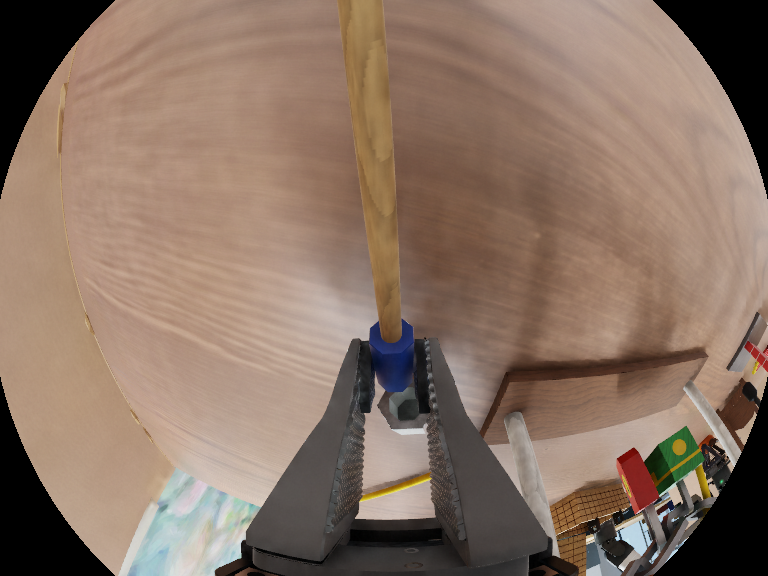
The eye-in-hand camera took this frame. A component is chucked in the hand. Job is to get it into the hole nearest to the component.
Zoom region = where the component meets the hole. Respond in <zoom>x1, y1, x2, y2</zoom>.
<zoom>310, 300, 460, 450</zoom>
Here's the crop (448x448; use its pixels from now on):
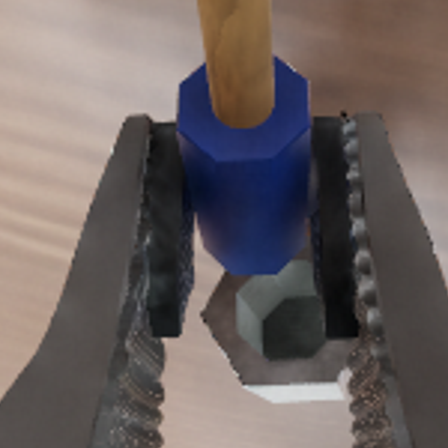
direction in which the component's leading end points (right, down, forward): [0.07, 0.67, 0.74]
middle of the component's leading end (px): (254,230)
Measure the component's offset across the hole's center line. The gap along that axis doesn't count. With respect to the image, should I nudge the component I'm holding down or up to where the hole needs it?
down
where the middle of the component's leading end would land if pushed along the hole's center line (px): (265,251)
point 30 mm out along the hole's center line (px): (266,271)
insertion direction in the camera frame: [0.17, 0.55, 0.82]
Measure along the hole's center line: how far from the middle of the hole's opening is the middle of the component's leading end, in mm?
Hard to tell when looking along the axis: roughly 12 to 26 mm. A look from the side would settle it.
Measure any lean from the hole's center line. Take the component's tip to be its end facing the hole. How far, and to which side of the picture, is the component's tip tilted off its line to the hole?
6° to the left
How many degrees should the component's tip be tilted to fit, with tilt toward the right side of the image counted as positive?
6°
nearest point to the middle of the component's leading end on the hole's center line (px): (279,295)
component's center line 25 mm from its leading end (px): (247,149)
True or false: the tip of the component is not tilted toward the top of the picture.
True
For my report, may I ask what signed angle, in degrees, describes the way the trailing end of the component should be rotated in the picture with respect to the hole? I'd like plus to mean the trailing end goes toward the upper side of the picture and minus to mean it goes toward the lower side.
-8°
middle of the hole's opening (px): (288,310)
